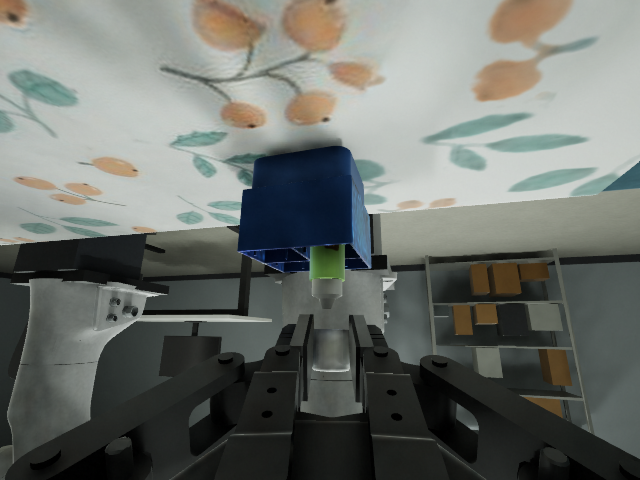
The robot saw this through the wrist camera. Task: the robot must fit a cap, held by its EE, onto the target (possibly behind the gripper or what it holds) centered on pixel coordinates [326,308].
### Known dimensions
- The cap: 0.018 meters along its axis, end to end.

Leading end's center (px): (331, 329)
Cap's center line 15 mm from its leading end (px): (331, 362)
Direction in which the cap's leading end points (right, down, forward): [0.01, -0.95, 0.30]
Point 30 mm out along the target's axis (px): (326, 374)
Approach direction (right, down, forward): [0.01, -0.96, 0.28]
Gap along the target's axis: 9.9 mm
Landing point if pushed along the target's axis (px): (331, 309)

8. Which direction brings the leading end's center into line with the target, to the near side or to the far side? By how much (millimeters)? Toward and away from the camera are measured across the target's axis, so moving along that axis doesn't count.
Can't tell exactly from this view: probably between 7.0 mm to the near side and 21.0 mm to the far side. I'd look again from closer, or from another side.
